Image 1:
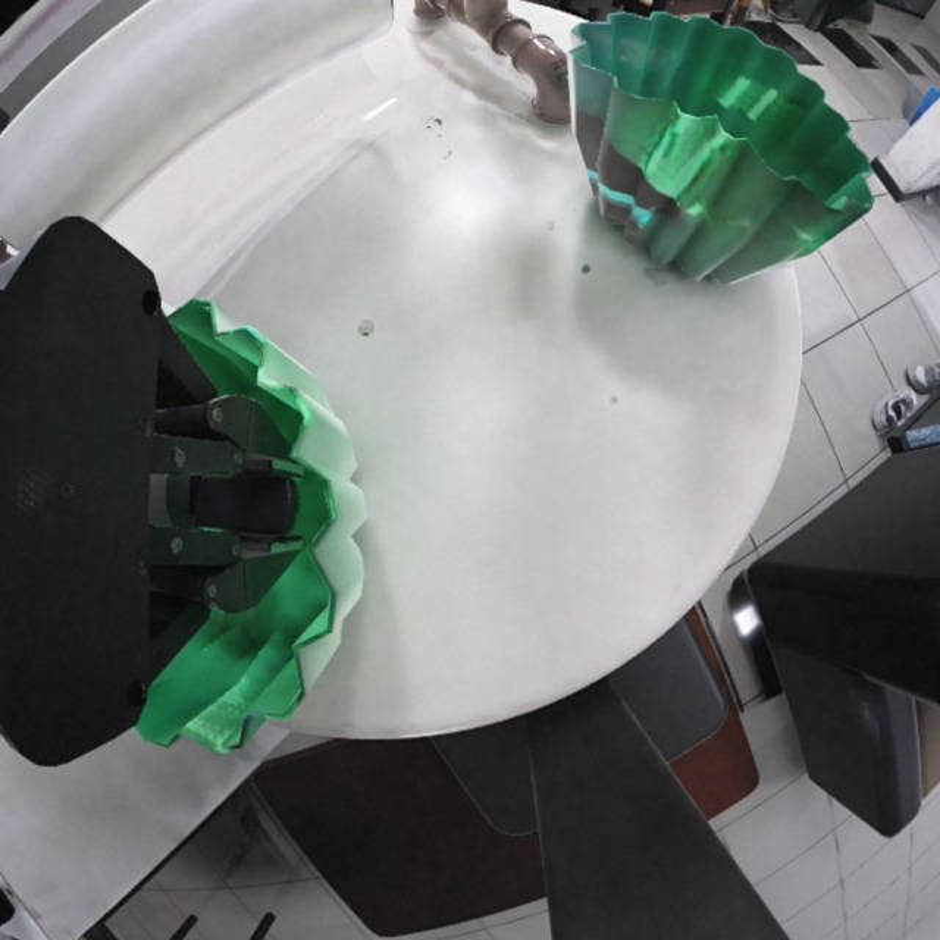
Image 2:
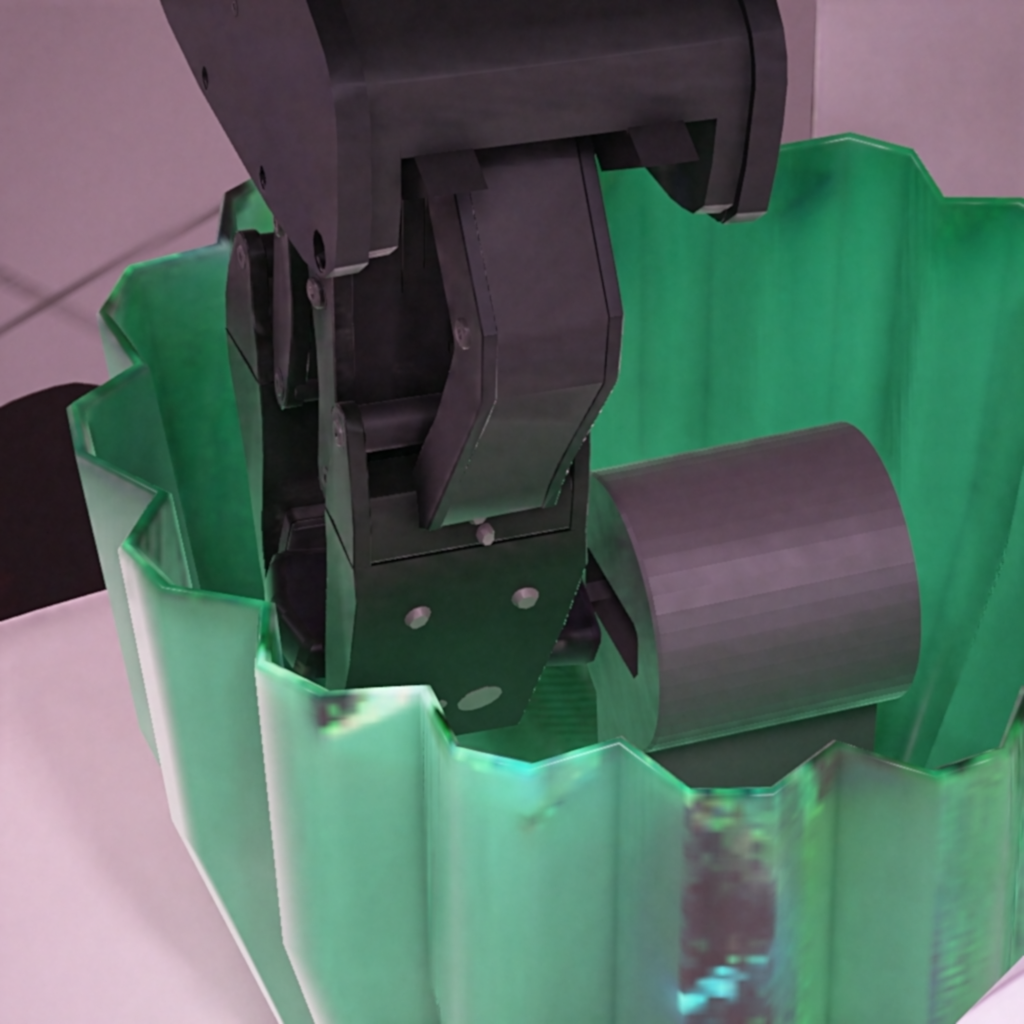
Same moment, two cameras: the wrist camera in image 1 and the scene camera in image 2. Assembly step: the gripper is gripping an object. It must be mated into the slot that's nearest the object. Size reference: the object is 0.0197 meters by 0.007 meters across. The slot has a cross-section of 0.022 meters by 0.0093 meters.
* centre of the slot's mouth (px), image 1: (196, 490)
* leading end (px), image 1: (202, 502)
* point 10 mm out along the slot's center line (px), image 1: (217, 491)
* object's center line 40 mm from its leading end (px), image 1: (284, 506)
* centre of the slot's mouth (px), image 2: (611, 612)
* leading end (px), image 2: (583, 600)
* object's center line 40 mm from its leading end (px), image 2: (307, 613)
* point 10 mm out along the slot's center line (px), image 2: (542, 627)
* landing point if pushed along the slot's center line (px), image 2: (600, 596)
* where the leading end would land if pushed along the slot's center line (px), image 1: (196, 502)
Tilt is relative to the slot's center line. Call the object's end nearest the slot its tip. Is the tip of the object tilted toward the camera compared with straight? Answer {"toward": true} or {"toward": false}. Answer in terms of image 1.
{"toward": false}
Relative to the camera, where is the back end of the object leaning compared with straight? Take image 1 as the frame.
Toward the camera
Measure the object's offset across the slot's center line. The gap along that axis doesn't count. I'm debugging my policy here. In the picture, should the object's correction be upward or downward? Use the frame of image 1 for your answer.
Upward
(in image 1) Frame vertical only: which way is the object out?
Toward the bottom
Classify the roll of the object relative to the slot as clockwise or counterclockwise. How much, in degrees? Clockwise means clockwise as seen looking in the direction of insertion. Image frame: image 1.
clockwise, 13.2°
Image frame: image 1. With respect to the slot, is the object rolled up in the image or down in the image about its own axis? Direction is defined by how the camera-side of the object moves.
up
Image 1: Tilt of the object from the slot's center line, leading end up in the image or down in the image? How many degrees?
down, 0.4°
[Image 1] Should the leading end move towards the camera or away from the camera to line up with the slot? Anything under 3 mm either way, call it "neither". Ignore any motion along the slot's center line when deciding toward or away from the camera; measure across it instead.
neither
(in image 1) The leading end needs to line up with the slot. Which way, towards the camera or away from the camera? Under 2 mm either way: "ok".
ok
